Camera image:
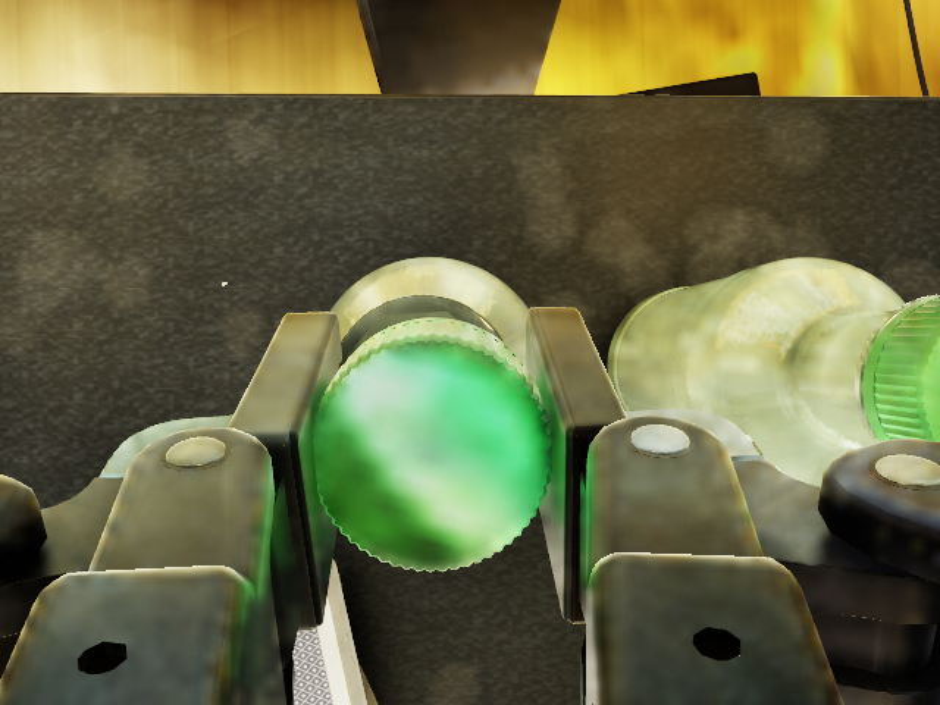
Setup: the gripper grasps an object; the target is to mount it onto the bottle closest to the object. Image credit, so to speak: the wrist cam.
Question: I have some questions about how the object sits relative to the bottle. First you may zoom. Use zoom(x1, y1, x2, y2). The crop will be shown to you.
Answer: zoom(210, 240, 600, 630)
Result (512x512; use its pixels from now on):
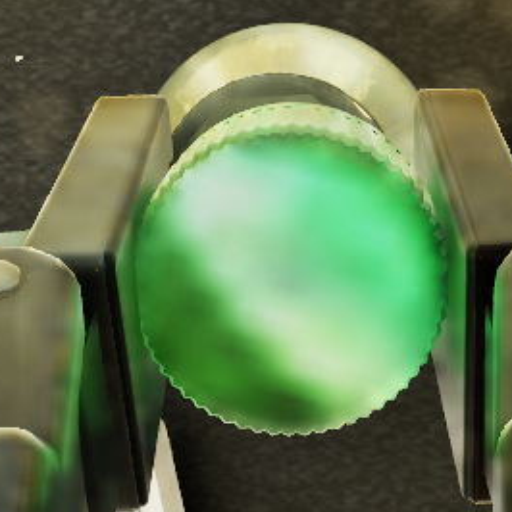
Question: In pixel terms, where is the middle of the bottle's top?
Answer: (274, 200)
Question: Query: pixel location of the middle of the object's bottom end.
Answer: (294, 242)
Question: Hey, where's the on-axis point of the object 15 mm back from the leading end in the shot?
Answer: (290, 284)
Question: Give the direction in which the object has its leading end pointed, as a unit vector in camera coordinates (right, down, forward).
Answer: [-0.02, -0.15, 0.99]
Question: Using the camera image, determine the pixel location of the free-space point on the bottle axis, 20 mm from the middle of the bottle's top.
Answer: (266, 212)
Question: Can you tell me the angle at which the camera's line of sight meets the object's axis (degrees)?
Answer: 13°
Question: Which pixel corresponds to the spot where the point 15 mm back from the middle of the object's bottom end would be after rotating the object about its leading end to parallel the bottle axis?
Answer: (291, 257)
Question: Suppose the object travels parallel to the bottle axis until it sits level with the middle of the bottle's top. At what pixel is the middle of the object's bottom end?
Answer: (294, 239)
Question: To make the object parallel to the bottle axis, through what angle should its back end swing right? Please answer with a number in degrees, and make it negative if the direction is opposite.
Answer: 0
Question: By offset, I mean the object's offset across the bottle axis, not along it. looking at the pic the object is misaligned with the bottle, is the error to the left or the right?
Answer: to the right
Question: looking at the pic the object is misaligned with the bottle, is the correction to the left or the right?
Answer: to the left
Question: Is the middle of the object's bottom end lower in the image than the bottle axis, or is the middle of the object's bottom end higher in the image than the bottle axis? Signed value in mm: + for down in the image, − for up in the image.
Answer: 4
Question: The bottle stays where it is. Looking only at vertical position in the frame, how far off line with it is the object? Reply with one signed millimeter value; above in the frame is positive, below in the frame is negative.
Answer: -4 mm
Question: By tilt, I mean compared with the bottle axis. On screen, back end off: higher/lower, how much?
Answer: Lower, 8°
